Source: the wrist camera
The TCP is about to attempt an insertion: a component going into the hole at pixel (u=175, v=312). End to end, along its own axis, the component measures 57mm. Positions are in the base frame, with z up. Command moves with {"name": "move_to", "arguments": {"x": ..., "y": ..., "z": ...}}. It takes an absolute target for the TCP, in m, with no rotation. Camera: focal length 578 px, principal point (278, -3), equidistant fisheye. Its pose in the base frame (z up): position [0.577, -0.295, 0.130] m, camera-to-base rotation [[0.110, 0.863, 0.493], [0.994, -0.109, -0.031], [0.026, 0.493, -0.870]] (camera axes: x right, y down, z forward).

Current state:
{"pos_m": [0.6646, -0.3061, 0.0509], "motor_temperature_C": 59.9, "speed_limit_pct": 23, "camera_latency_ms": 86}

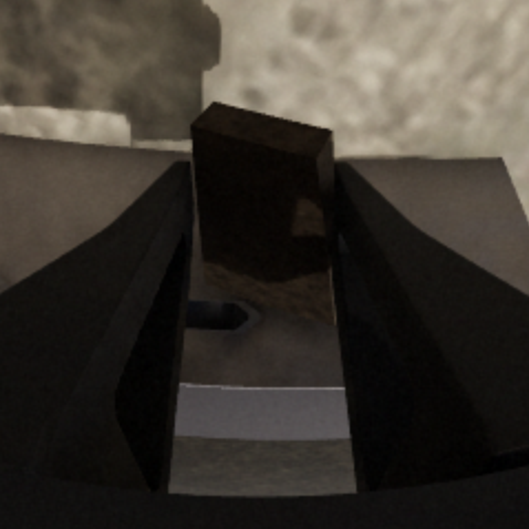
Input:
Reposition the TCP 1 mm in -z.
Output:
{"name": "move_to", "arguments": {"x": 0.6646, "y": -0.3061, "z": 0.0499}}
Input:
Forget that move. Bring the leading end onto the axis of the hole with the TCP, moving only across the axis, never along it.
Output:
{"name": "move_to", "arguments": {"x": 0.6605, "y": -0.3286, "z": 0.0517}}
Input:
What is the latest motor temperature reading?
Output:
59.9 C
